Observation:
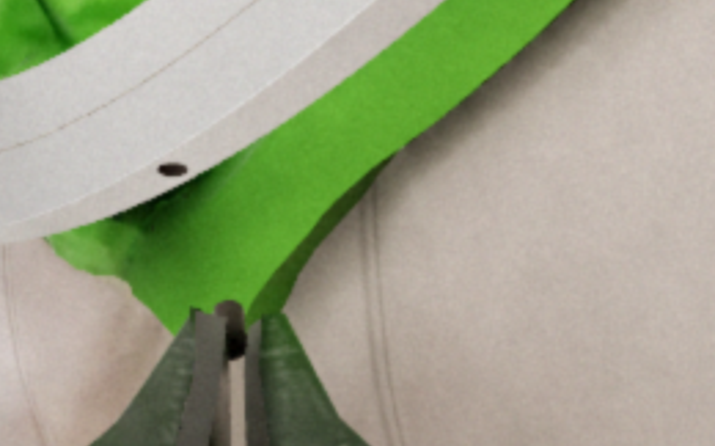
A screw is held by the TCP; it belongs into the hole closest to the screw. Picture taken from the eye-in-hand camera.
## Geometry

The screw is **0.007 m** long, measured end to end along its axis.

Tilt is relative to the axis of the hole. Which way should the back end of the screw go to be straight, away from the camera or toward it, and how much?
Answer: Away from the camera, 26 degrees.
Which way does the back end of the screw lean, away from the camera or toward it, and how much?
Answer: Toward the camera, 26 degrees.
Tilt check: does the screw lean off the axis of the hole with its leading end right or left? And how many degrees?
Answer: 1° left
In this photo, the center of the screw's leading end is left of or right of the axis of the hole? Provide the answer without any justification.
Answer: Right
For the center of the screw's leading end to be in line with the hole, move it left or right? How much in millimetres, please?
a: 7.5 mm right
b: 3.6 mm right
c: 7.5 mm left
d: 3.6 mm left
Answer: c
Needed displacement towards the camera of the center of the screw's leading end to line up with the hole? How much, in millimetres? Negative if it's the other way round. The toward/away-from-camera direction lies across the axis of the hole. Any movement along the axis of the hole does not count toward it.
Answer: -3.6
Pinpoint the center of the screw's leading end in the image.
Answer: x=228, y=311
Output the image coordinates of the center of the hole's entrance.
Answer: x=172, y=170
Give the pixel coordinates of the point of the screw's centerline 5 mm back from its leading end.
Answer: x=230, y=338
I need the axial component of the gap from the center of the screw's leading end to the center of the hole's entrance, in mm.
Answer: 22.7
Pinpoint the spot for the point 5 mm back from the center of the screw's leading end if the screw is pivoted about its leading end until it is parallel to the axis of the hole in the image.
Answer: x=229, y=347
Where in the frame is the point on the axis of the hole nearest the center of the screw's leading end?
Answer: x=172, y=320
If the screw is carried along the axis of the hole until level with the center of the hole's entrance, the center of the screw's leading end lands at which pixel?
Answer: x=225, y=157
